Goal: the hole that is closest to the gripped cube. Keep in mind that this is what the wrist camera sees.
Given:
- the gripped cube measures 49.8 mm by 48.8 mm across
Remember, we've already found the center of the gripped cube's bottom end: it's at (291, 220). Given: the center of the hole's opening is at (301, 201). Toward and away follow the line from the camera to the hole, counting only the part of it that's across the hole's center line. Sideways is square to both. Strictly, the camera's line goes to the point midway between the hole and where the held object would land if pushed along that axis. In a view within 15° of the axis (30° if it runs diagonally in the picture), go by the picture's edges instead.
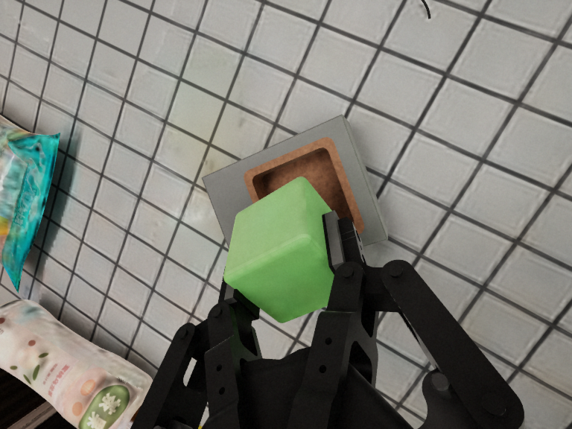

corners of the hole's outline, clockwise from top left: (250, 177), (326, 145), (356, 226), (278, 251)
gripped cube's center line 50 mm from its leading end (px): (291, 286)
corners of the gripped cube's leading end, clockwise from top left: (235, 213), (302, 173), (345, 226), (282, 257)
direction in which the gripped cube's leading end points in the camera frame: [0.01, -0.63, 0.77]
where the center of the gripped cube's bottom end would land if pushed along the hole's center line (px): (298, 215)
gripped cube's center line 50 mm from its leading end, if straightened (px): (260, 237)
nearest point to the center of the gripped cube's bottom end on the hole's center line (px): (293, 204)
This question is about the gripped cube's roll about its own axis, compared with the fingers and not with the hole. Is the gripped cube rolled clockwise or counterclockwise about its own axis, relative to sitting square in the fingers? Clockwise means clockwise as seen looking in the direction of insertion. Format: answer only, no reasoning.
counterclockwise
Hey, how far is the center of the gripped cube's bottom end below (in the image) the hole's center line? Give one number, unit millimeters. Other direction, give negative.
7.8
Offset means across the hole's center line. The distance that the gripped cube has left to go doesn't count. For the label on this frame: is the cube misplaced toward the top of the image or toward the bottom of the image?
Bottom
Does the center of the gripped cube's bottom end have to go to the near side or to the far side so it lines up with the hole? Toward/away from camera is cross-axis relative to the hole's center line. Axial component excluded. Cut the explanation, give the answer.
near side
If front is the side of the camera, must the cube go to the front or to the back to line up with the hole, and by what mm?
To the front, 5.9 mm.
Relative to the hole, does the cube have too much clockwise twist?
No.
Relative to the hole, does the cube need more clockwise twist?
Yes.
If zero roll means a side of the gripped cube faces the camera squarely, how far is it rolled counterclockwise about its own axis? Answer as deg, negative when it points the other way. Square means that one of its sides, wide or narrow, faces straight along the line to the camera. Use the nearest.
35.0
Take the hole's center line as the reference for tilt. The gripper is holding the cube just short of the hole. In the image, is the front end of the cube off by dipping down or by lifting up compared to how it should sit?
up
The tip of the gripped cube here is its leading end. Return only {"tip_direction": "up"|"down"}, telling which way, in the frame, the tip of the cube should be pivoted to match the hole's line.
{"tip_direction": "down"}
